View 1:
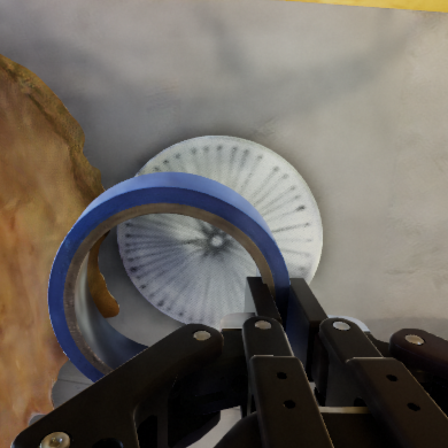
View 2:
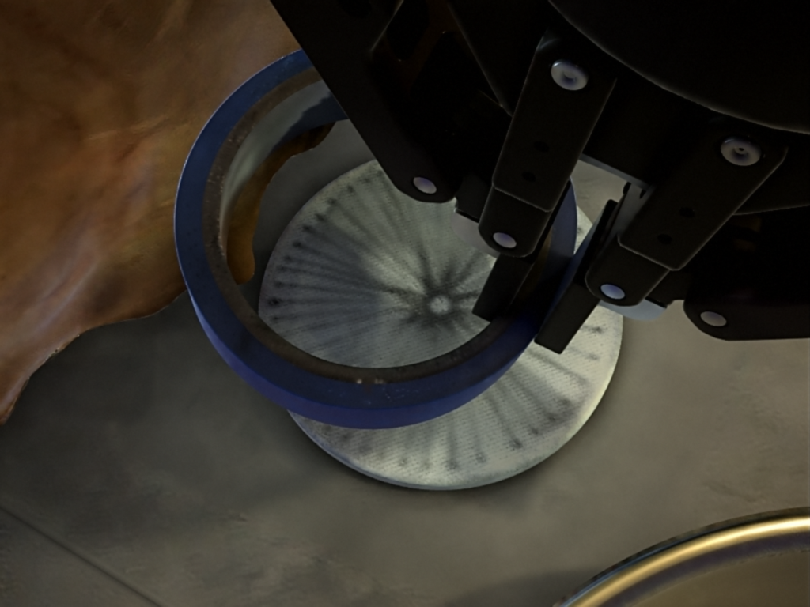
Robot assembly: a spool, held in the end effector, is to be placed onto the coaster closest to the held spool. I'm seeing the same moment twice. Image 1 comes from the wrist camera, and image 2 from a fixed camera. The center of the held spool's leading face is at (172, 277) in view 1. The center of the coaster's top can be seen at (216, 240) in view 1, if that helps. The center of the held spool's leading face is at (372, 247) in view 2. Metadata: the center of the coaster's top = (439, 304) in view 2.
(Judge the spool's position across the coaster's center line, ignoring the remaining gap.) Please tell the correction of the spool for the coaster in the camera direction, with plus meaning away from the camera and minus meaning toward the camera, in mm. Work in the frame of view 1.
-9.5 mm

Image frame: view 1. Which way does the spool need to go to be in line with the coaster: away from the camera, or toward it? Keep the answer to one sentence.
It needs to go toward the camera.

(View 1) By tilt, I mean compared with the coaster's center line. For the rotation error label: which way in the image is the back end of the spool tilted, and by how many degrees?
Right, 7°

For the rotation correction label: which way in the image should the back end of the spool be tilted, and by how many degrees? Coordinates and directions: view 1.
Left, 7°

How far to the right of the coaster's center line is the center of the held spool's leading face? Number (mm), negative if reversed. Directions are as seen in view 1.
-14.3

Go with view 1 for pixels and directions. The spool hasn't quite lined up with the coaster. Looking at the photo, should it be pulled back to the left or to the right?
It should be pulled back to the right.
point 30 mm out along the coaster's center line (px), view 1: (210, 265)
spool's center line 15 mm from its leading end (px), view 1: (170, 294)
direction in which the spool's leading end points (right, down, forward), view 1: [0.00, -0.30, 0.95]
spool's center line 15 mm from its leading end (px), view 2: (375, 224)
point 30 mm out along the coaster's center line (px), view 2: (439, 260)
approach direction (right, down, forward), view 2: [0.03, 0.38, 0.93]
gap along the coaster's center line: 33.4 mm
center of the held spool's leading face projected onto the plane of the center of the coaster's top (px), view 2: (380, 297)
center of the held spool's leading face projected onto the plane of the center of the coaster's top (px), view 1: (184, 248)

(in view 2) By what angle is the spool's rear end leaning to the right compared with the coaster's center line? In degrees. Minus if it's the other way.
6

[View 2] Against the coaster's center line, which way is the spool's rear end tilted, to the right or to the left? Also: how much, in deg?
6° right

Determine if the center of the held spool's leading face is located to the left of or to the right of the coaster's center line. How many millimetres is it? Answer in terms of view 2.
16.8 mm left

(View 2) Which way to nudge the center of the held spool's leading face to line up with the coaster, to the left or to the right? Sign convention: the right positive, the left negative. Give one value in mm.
16.8

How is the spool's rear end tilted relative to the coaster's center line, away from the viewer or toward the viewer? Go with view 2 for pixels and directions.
toward

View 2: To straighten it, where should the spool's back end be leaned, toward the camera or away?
It should be leaned away from the camera.
